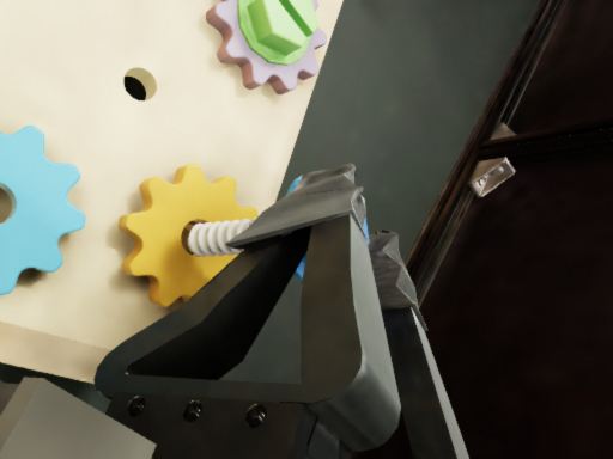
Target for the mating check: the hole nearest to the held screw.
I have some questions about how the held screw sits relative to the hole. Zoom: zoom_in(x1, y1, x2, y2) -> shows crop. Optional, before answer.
zoom_in(110, 200, 240, 330)
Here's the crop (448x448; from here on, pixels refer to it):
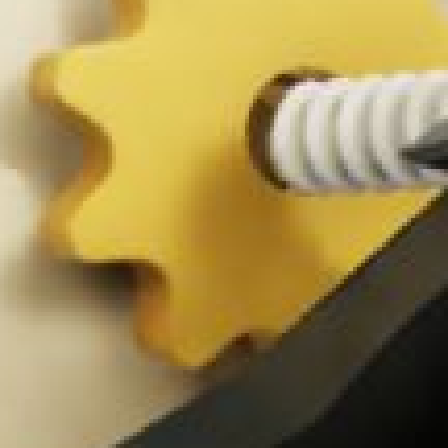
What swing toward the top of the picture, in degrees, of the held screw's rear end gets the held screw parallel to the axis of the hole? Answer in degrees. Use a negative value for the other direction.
-2
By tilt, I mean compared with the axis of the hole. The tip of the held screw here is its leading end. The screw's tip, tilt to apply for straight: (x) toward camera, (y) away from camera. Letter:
y
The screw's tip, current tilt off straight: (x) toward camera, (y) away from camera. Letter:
x
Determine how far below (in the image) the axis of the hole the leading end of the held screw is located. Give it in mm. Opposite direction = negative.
+0.2
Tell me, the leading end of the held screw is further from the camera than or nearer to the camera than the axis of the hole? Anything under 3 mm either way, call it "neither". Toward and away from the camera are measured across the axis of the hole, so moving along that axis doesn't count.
nearer
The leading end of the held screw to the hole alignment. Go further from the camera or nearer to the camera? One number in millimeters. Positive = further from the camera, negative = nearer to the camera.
+4.0
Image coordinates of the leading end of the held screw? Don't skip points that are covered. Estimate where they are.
(301, 134)
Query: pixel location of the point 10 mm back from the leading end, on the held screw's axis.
(378, 128)
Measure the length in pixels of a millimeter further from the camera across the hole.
8.8
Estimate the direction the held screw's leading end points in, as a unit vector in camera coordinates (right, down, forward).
[-0.86, 0.07, 0.50]
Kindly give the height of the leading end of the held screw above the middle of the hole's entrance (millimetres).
7.1
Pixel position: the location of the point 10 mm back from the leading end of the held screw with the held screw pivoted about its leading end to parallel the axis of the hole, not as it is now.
(345, 132)
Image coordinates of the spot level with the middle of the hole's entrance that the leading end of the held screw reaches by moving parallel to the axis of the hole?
(272, 135)
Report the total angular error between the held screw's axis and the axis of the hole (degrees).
24
